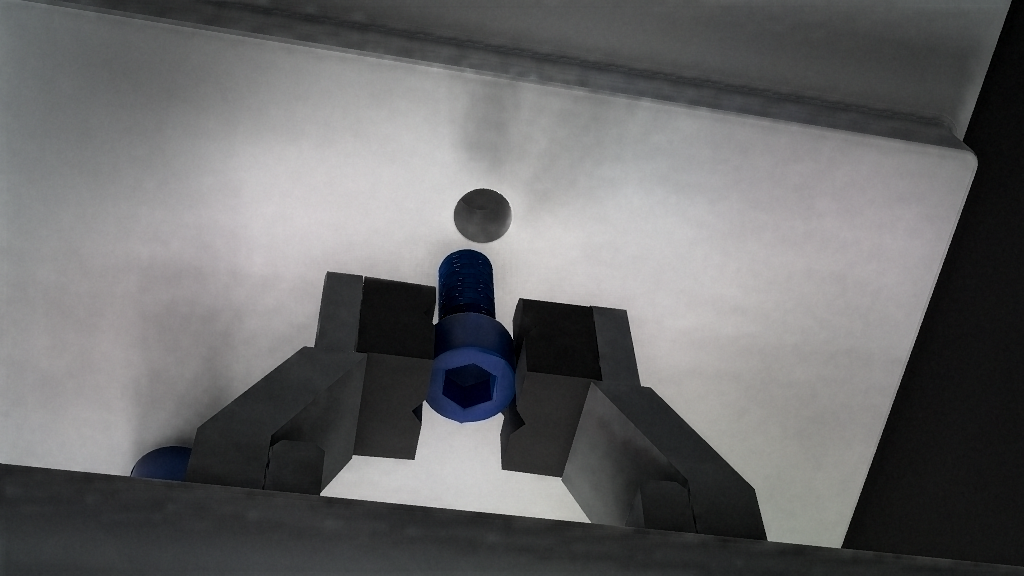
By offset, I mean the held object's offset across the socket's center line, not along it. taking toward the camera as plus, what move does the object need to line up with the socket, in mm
+4.0 mm
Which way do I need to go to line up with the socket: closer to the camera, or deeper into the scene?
Closer to the camera.
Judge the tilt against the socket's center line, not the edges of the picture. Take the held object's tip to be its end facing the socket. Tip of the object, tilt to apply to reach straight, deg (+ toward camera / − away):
-7.7°
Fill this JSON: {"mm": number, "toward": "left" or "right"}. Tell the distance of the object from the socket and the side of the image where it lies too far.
{"mm": 2.7, "toward": "left"}
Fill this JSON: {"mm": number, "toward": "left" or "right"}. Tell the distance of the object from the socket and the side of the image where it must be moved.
{"mm": 2.7, "toward": "right"}
